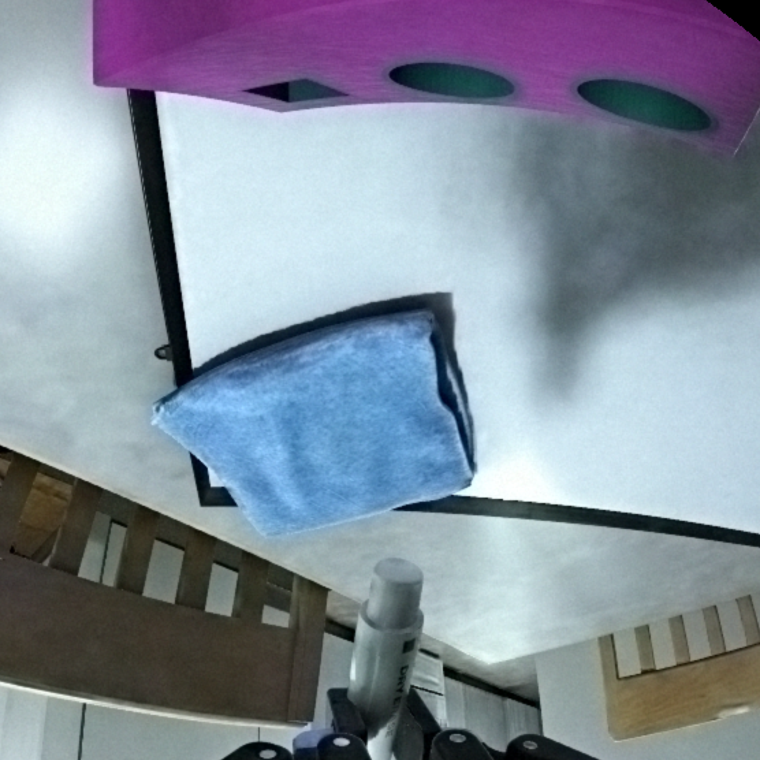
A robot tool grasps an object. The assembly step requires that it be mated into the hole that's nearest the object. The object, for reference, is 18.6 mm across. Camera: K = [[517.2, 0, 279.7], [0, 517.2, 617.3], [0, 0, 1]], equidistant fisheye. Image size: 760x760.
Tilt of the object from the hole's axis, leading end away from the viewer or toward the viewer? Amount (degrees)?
6° away
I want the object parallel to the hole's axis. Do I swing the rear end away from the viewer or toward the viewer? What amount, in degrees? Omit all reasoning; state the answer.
6° away
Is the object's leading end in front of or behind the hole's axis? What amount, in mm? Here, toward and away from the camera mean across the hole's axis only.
0.2 mm in front
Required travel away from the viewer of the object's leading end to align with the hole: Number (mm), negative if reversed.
0.2
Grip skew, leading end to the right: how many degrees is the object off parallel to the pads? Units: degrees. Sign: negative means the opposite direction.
-1
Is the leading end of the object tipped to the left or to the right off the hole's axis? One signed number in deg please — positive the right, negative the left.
-1
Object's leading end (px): [399, 569]
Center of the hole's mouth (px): [452, 81]
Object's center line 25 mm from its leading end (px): [386, 644]
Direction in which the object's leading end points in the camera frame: [0.01, -0.80, -0.60]
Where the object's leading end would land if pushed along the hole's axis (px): [450, 80]
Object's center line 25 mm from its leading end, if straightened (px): [386, 638]
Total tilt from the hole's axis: 6°
